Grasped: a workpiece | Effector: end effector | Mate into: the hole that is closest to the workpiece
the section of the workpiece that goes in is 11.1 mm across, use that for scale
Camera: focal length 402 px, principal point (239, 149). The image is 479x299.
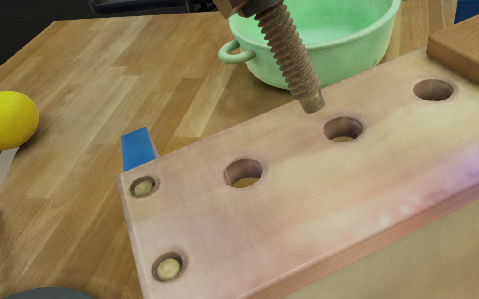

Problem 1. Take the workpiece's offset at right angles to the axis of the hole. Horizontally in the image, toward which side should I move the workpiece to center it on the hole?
The right.
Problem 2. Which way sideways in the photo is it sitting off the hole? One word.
left
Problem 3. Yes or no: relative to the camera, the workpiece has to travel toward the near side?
Yes
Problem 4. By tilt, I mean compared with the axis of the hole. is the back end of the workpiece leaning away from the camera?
yes
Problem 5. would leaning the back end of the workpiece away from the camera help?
no
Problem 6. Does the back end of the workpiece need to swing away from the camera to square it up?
No
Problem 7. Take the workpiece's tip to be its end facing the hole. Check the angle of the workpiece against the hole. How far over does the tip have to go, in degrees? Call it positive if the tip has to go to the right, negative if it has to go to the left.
-18.4°
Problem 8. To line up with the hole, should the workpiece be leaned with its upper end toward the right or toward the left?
Its upper end should be leaned toward the right.
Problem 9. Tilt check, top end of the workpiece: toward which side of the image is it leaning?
Left
